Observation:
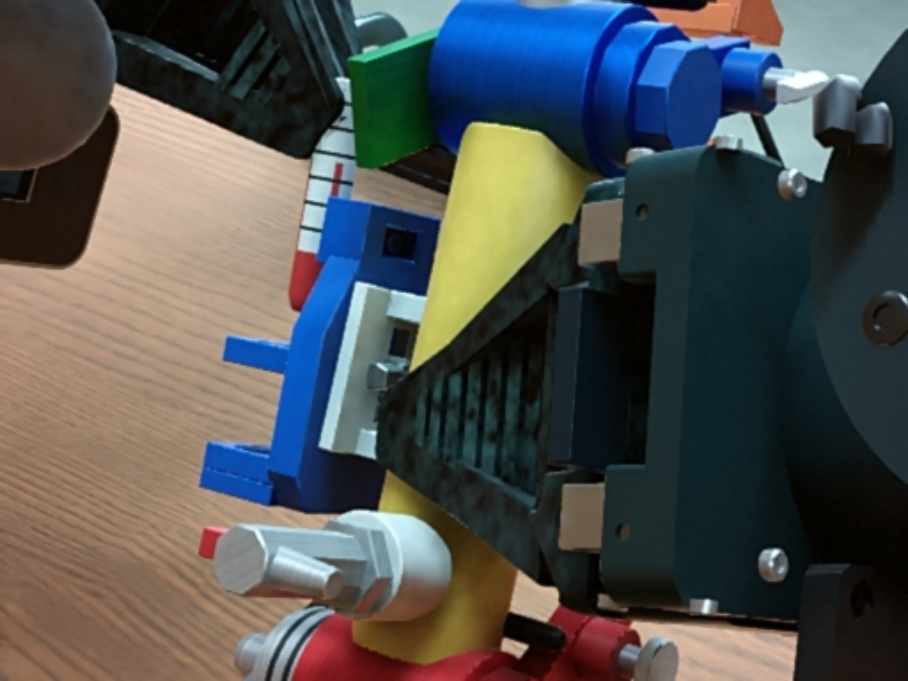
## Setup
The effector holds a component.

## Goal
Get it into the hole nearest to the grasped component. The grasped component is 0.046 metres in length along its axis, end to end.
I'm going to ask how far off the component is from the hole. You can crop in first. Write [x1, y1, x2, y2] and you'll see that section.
[180, 150, 420, 390]
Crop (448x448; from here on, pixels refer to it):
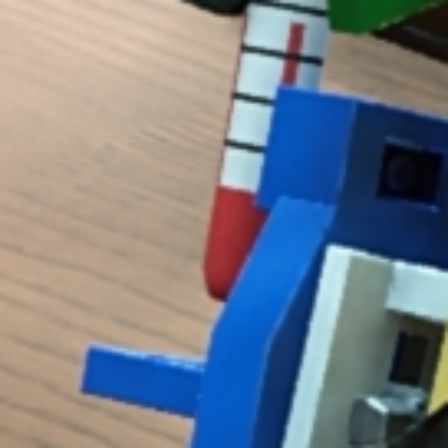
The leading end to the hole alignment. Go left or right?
left
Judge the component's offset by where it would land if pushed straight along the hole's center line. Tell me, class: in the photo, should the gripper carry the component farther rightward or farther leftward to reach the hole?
It should carry it farther leftward.
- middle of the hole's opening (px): (190, 364)
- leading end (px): (238, 303)
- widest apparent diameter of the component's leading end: 74 px
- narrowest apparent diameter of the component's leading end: 5 px
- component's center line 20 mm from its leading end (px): (271, 115)
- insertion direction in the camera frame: [-0.20, 0.98, 0.02]
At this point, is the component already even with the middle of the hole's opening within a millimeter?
no
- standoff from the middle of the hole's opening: 7.2 mm
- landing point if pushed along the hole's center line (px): (225, 370)
